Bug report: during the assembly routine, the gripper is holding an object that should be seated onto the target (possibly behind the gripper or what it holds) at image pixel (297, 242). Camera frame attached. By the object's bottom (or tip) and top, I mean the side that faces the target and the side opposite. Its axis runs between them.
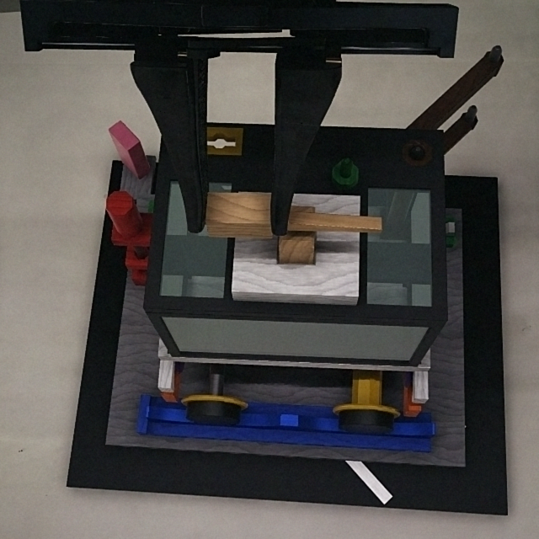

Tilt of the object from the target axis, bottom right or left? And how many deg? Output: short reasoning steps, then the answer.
Bottom at x=295, y=224
10 mm back along its center line: x=295, y=216
If it were straight, that would be at x=295, y=215
The difference has a component of 0.3 px right
At about 2.32 px/mm, that's 0.3 / 2.32 = 0.1 mm
Its top leans asin(0.1 / 10) = 1° that way, so its bottom points left
Final answer: left, 1°

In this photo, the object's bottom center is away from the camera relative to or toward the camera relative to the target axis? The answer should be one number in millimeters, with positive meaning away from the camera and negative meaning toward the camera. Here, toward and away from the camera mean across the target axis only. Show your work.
Bottom at x=295, y=224, target at x=297, y=242
Gap along the axis ≈ 31.6 mm
Pushed straight on, it lands at x=295, y=249
Its miss has a component of 7.2 px toward the camera
Scale that way ≈ 1.94 px/mm
Offset = 7.2 / 1.94 = 3.7 mm
Final answer: -3.7
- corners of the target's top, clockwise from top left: x=237, y=190, x=361, y=194, x=359, y=297, x=230, y=292
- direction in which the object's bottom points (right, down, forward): [0.02, 0.31, 0.95]
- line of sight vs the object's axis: 21°
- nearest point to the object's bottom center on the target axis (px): x=297, y=216
